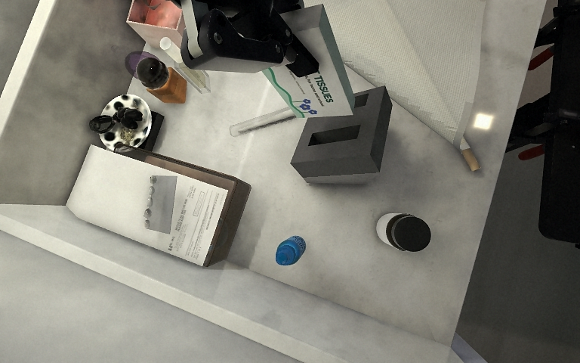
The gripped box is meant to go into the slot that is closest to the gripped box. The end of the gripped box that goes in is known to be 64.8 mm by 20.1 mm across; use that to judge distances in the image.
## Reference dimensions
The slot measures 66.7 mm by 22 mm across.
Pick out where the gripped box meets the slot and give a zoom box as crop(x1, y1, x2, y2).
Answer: crop(270, 70, 390, 190)
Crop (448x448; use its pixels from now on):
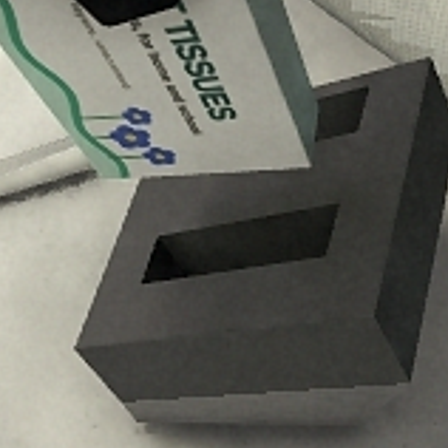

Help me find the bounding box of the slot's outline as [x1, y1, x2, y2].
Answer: [140, 202, 339, 284]

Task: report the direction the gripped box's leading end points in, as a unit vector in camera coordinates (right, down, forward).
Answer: [0.40, 0.28, 0.87]

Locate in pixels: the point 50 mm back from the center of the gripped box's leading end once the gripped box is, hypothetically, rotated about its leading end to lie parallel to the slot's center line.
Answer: (123, 8)

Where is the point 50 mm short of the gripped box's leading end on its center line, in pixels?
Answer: (151, 43)

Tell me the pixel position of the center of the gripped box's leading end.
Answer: (206, 144)

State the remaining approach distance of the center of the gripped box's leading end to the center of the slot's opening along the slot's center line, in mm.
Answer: 36.9 mm

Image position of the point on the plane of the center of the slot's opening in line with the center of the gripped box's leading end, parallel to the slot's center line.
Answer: (257, 228)

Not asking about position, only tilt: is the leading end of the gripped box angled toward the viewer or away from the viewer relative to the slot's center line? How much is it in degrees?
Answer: away, 22°

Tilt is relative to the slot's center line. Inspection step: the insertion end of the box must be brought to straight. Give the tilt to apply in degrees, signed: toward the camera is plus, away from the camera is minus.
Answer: 22°

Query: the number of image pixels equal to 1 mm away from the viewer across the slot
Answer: 1.9

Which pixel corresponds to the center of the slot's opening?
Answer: (235, 245)

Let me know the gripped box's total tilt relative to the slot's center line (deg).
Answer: 22°
